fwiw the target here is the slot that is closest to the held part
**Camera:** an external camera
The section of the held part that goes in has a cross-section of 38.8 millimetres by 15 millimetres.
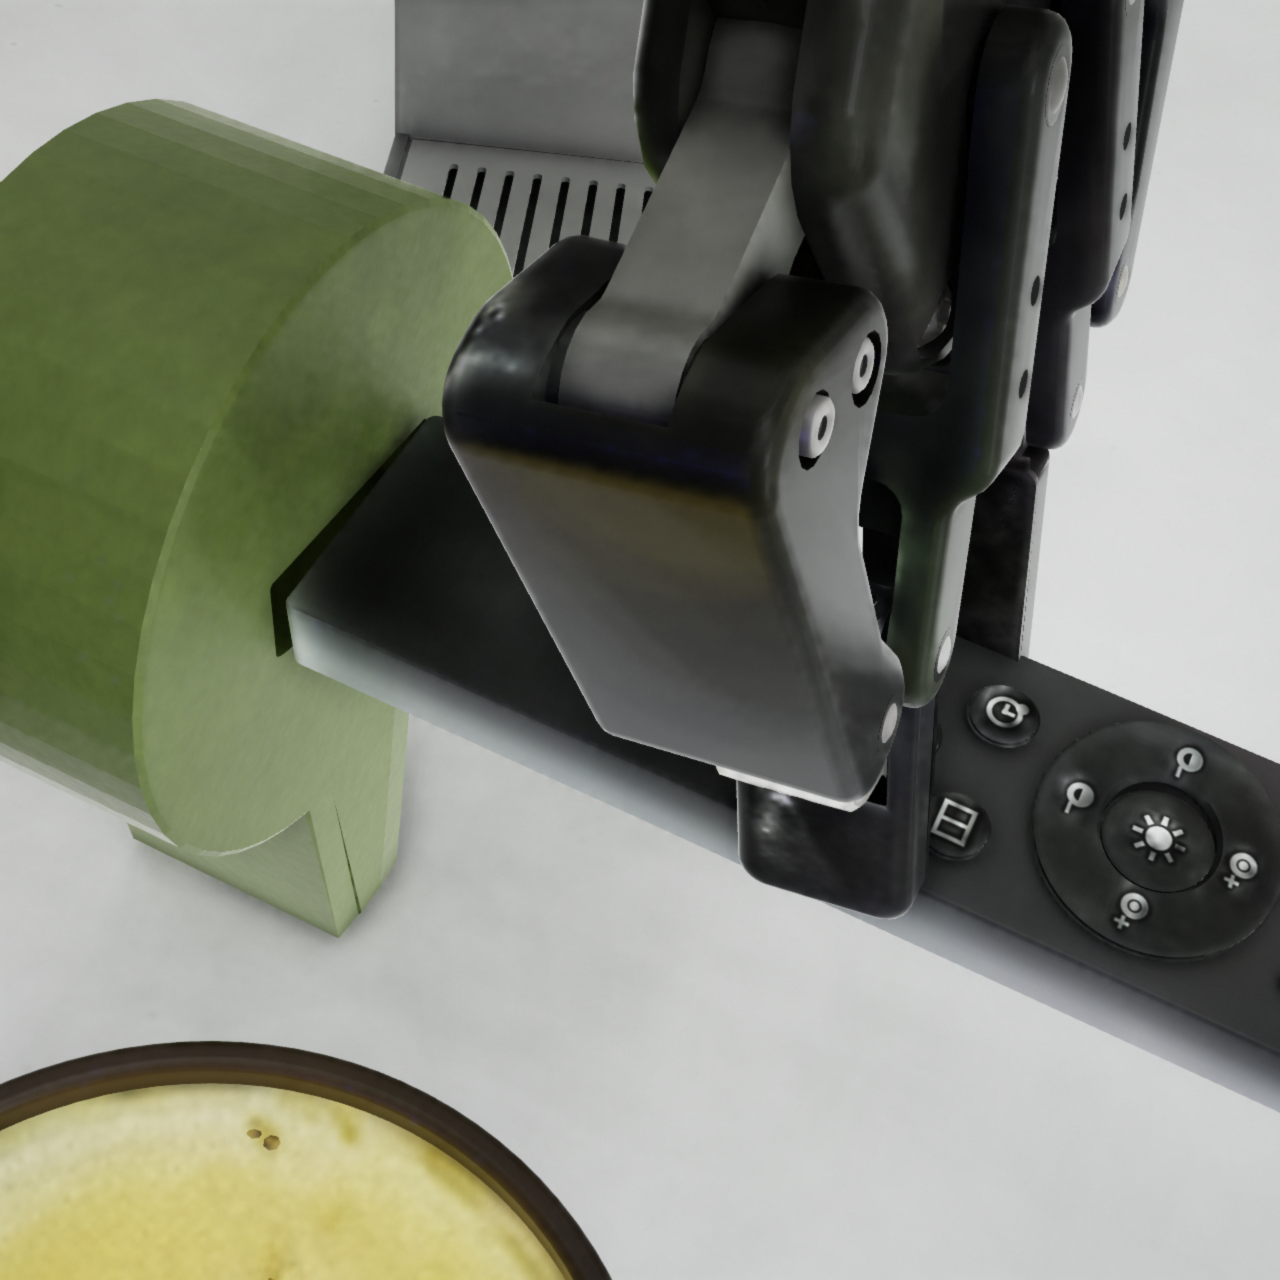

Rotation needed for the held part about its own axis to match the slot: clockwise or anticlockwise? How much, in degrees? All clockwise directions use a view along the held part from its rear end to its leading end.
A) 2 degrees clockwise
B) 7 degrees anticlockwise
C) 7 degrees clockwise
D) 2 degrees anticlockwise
C

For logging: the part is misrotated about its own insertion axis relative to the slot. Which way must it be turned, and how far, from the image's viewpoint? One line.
clockwise 7 degrees

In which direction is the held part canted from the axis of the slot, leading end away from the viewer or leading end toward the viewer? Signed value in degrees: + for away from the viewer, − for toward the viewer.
-2

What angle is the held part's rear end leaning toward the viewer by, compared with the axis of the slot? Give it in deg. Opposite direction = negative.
-2

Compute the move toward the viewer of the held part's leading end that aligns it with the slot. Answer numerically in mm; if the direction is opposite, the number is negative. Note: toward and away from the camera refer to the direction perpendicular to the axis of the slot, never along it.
-2

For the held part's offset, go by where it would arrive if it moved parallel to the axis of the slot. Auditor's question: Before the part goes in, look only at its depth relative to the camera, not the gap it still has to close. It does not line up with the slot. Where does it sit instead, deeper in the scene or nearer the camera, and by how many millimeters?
Nearer the camera, 2 mm

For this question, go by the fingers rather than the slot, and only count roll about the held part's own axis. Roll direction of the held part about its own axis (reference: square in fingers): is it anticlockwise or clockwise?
Anticlockwise

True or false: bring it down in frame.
True

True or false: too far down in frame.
False

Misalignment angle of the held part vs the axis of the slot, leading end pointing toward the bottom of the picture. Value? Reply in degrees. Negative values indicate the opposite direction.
-1
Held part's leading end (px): (362, 536)
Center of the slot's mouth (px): (353, 538)
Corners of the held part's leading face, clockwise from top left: (430, 410), (433, 478), (291, 668), (280, 603)
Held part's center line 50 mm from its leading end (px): (686, 679)
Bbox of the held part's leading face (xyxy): [280, 410, 433, 668]
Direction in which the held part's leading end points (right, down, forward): [-0.90, -0.39, 0.21]
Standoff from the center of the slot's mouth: 2 mm
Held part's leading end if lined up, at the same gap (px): (364, 543)
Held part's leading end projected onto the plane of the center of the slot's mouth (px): (351, 532)
